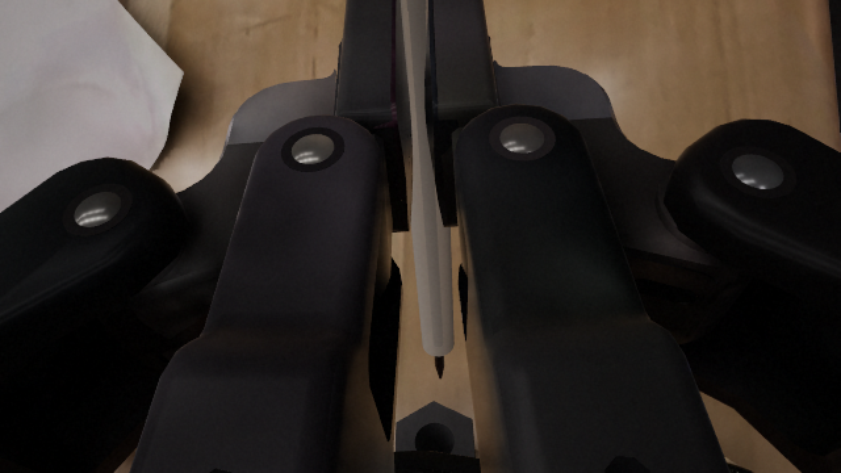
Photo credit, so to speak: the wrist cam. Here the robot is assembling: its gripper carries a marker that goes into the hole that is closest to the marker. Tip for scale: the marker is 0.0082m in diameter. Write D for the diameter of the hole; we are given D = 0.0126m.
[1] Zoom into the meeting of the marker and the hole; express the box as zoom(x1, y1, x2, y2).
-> zoom(360, 280, 550, 470)
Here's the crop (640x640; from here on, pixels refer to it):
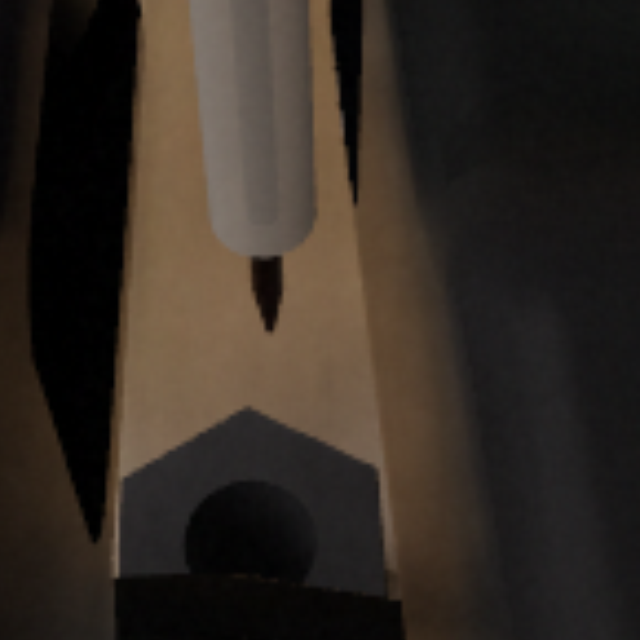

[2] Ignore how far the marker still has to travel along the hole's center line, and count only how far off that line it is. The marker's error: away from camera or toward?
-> Away from the camera.

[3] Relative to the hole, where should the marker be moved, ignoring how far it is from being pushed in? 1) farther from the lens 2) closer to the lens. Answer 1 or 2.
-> 2

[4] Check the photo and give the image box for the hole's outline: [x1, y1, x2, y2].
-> [183, 480, 317, 607]

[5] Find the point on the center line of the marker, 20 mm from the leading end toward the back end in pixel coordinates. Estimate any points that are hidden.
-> [260, 181]

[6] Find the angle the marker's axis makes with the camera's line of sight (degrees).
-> 33°

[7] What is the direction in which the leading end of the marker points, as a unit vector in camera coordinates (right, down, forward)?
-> [0.06, 0.73, 0.68]

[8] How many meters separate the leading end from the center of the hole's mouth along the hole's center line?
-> 0.0327 m

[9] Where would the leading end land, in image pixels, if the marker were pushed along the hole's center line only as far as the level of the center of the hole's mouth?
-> [289, 519]

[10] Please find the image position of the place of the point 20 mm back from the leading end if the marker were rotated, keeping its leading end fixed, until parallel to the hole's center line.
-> [255, 182]
